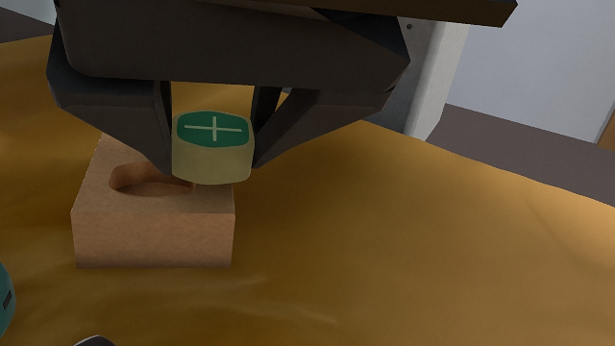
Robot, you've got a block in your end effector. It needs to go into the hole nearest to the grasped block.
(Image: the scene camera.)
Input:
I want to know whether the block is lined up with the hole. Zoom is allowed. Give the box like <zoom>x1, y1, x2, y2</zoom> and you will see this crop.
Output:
<zoom>40, 10, 350, 320</zoom>
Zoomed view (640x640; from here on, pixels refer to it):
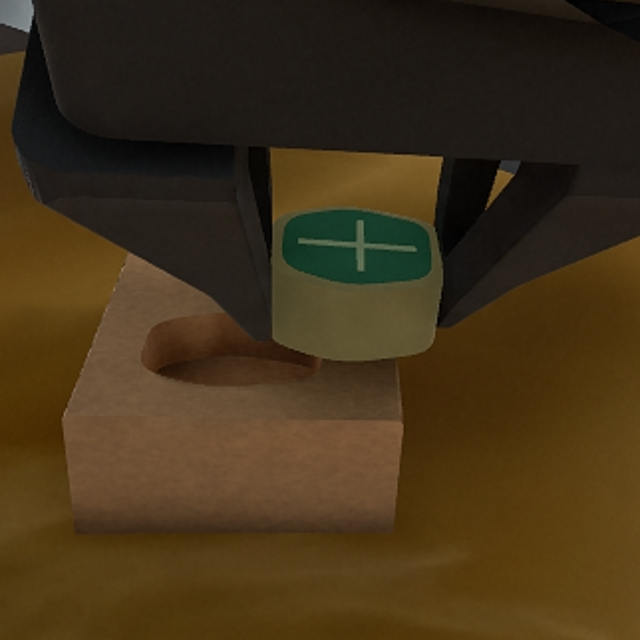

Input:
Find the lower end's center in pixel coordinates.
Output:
(351, 314)

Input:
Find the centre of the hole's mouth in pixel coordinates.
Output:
(234, 347)

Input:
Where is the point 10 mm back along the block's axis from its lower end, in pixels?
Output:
(355, 272)

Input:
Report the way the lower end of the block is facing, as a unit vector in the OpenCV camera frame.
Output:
[-0.20, 0.73, 0.65]

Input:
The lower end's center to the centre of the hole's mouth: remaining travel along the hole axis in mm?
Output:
7 mm

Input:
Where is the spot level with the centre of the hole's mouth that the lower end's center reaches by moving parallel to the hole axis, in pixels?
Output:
(349, 349)

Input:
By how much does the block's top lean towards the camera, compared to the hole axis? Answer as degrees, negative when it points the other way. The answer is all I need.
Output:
12

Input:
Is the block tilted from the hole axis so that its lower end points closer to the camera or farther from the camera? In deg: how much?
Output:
12° farther
